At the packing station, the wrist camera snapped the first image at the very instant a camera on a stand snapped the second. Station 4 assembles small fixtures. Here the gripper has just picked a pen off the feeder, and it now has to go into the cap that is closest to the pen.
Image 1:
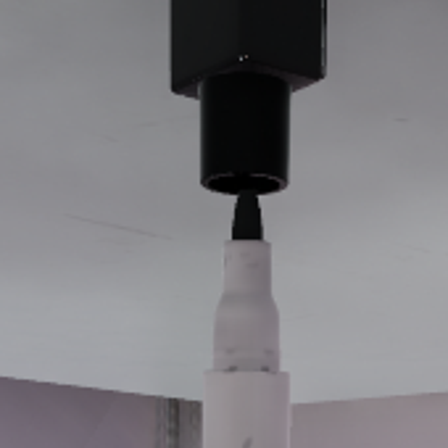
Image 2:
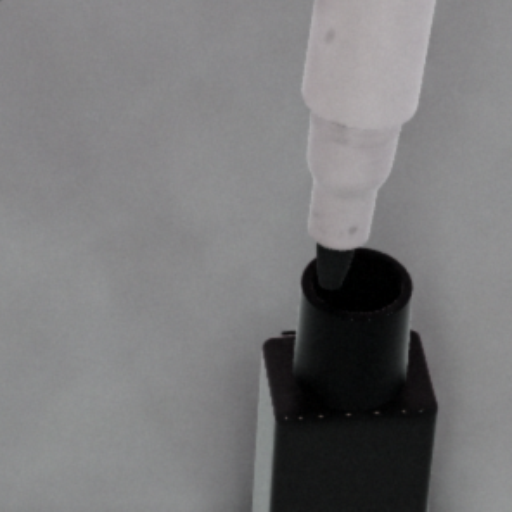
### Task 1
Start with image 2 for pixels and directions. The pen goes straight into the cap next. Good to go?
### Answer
Not yet. Tilt the pen's tail end 3.9° to the left and 4.3° nearer to the camera, pivoting on its leading end. Move the pen 2.2 mm to the right and 2.0 mm further from the camera. Then slide it straight in.
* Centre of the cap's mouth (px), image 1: (244, 184)
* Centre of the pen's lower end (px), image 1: (247, 188)
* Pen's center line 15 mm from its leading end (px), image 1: (246, 340)
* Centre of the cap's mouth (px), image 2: (357, 282)
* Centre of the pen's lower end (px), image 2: (329, 285)
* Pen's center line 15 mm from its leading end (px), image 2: (354, 132)
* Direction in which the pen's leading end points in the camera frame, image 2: [-0.14, 0.87, 0.48]
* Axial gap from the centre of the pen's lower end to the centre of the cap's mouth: 1.2 mm
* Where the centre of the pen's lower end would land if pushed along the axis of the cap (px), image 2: (328, 296)
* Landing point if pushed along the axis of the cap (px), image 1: (247, 177)
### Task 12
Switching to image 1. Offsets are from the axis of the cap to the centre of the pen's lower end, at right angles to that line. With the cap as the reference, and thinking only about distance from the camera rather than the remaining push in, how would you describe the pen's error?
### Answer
Closer to the camera than the target
